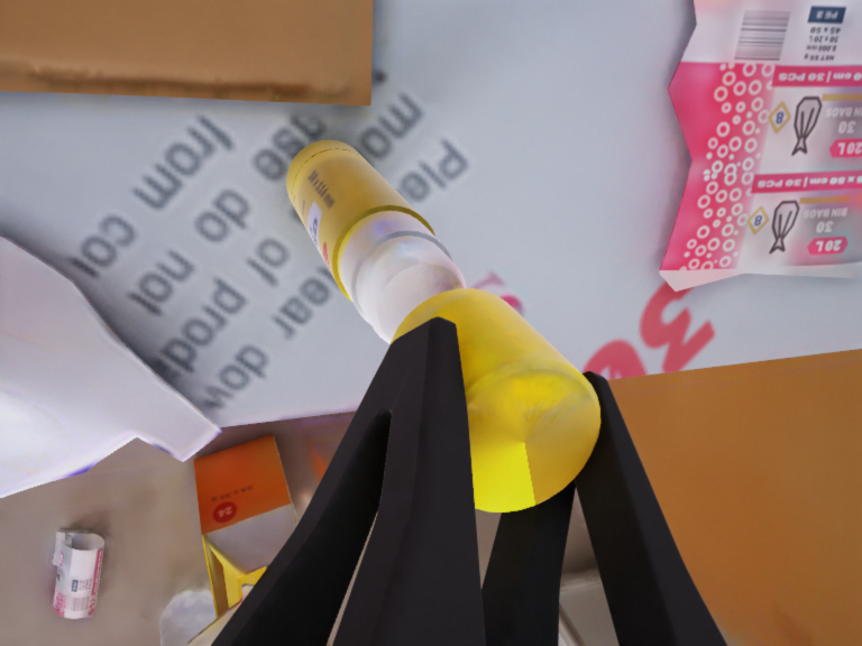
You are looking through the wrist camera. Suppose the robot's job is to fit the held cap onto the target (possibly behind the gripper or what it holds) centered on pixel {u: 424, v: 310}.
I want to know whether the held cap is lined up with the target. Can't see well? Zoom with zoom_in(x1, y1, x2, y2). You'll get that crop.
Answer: zoom_in(320, 230, 570, 480)
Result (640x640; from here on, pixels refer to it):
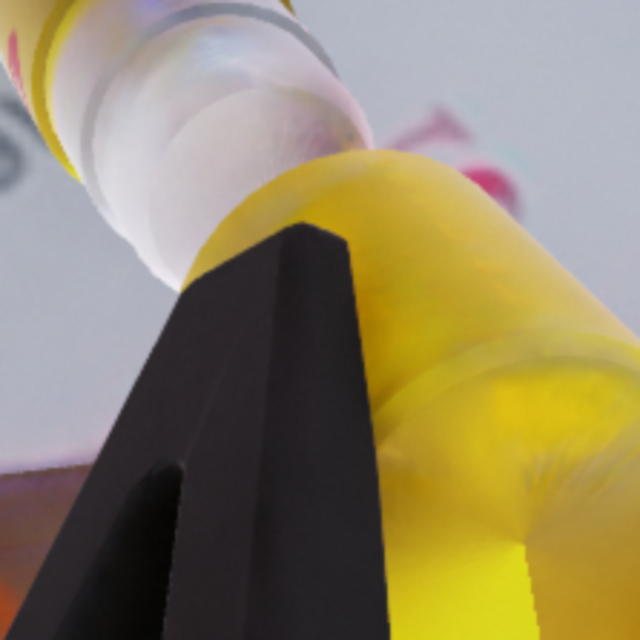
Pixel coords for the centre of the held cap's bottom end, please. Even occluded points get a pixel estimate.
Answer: (351,324)
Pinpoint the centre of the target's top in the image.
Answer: (268,205)
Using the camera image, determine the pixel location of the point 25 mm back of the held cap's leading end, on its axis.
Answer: (495,507)
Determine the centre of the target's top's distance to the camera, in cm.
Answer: 15.8 cm
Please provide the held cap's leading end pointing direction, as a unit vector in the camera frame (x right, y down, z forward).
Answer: [-0.31, -0.39, 0.87]
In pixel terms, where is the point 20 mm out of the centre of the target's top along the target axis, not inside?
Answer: (356,321)
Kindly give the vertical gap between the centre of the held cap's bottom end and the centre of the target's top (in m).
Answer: 0.0168 m
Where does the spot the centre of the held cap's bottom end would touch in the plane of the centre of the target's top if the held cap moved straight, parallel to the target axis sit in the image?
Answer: (278,227)
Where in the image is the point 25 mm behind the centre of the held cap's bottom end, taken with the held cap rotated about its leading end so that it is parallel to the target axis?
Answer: (492,511)
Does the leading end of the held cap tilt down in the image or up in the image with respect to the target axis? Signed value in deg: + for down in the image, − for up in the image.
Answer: 0
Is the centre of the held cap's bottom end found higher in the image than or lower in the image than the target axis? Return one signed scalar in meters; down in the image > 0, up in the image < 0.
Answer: +0.0019
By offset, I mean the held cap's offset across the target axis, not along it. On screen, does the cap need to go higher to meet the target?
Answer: Yes
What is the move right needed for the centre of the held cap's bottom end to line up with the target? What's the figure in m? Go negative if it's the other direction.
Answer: -0.0008
